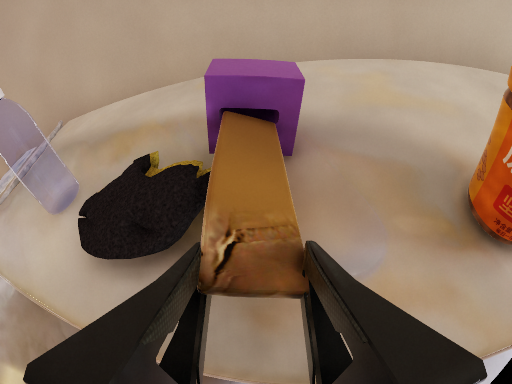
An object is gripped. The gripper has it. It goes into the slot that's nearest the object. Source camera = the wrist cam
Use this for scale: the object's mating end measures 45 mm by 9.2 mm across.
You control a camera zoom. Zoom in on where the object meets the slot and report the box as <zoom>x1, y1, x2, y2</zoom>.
<zoom>140, 50, 410, 320</zoom>
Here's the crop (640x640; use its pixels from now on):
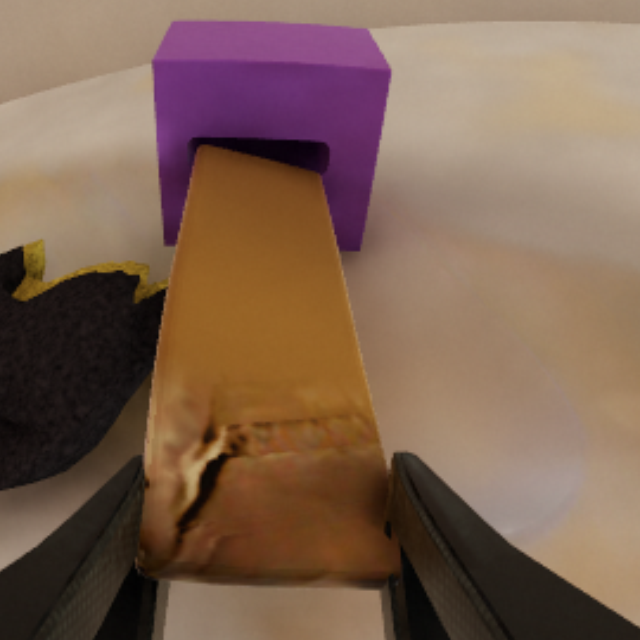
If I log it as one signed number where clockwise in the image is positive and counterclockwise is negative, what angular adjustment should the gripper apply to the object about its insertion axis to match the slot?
-13.9°
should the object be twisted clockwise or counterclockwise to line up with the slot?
counterclockwise
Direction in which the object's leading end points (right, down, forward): [-0.04, -0.67, 0.74]
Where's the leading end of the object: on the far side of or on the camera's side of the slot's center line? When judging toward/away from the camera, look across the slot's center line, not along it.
Far side
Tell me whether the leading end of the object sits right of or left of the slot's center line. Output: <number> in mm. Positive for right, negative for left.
0
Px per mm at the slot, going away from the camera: 2.5
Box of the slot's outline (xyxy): [186, 136, 331, 176]
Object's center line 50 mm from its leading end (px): [262, 242]
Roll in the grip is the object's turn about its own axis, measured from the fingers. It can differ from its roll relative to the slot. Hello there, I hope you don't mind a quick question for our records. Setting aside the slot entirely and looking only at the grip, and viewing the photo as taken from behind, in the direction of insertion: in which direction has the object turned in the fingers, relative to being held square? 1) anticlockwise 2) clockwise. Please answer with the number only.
2
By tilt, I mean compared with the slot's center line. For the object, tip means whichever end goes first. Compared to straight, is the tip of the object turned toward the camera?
No
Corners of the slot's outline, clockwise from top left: [186, 136], [331, 141], [327, 176], [187, 171]
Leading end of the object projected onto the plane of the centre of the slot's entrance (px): [258, 163]
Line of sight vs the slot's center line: 28.3°
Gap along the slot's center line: 2 mm
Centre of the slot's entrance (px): [258, 156]
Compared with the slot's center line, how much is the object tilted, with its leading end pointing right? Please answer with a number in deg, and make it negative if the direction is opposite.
-1.3
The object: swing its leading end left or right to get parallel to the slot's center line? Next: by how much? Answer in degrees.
Right, 1.3°
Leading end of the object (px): [258, 166]
